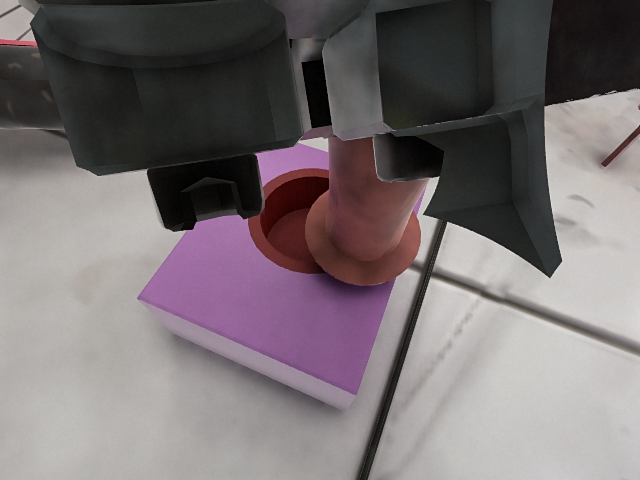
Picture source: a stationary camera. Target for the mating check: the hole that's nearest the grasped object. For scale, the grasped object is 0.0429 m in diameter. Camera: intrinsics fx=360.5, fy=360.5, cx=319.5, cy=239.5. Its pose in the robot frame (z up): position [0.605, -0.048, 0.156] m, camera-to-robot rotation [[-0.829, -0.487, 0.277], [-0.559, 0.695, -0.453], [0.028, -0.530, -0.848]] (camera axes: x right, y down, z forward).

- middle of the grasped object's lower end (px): [361, 233]
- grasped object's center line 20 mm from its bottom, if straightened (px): [369, 200]
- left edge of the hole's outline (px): [261, 210]
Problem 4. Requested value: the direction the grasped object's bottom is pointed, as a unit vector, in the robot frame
[0.04, -0.10, -0.99]
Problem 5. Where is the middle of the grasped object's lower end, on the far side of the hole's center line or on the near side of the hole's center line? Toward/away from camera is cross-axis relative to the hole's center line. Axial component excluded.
near side
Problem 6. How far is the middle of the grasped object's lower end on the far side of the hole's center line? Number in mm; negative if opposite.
-11.2
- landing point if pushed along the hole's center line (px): [359, 244]
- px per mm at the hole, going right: 2.4
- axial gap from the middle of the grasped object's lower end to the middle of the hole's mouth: 8.2 mm
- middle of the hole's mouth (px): [313, 216]
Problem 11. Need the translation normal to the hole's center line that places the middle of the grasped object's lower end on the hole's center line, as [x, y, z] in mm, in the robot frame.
[23.0, -0.8, 0.0]
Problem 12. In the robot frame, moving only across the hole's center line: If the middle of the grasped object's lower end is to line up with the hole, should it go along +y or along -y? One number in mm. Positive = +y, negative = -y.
-0.8
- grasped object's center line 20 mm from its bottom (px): [368, 205]
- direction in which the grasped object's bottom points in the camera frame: [-0.01, 0.44, 0.90]
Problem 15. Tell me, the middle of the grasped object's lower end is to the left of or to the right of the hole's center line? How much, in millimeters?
20.1 mm right
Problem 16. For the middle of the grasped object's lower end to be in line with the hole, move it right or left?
left
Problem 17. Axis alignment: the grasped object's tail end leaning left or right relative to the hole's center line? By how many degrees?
0 degrees
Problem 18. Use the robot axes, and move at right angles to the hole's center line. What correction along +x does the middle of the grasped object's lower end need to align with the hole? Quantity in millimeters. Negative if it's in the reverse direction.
23.0
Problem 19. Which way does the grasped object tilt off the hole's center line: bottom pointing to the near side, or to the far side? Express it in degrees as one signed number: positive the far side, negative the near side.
6
